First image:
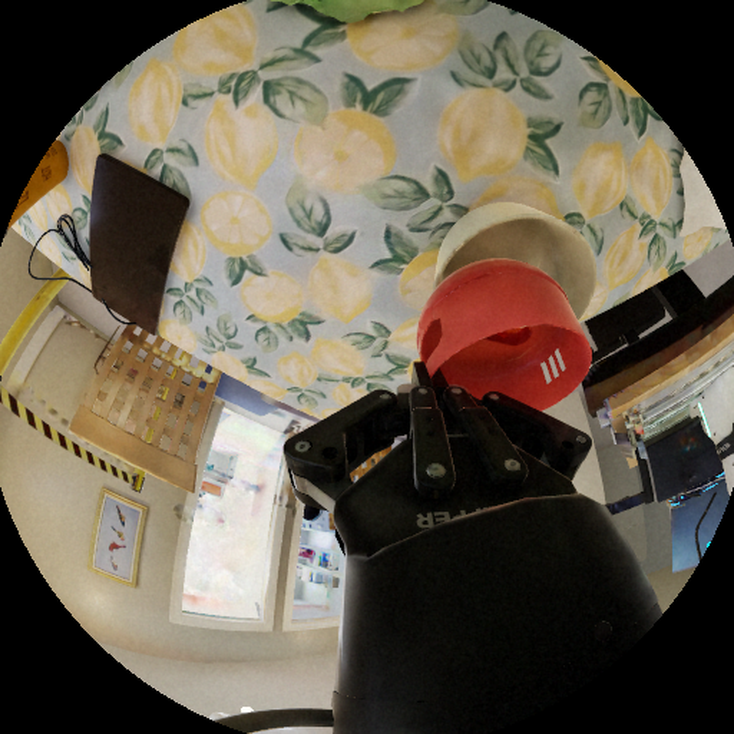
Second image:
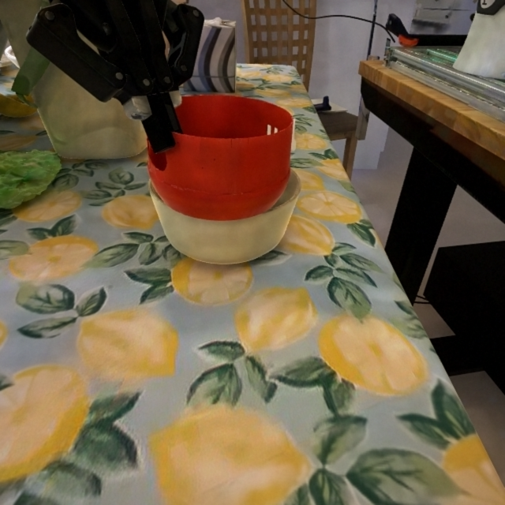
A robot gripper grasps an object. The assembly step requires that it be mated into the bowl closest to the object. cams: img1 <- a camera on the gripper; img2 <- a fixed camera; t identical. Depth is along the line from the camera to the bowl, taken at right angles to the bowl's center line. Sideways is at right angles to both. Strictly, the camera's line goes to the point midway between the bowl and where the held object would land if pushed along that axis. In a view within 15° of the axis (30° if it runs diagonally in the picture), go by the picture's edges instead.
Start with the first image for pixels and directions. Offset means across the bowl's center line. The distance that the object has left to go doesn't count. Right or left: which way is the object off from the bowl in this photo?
It's off to the left.
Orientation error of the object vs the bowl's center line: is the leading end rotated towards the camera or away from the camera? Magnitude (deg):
towards, 1°
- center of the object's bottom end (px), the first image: (488, 314)
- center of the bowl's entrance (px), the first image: (521, 299)
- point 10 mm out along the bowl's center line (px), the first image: (525, 308)
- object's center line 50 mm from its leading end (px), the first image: (504, 364)
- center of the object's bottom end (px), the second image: (219, 191)
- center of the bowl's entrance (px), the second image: (225, 179)
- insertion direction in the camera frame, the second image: [-0.03, 0.82, 0.57]
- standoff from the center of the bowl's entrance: 2 mm
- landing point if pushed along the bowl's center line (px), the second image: (220, 193)
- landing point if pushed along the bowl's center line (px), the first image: (488, 312)
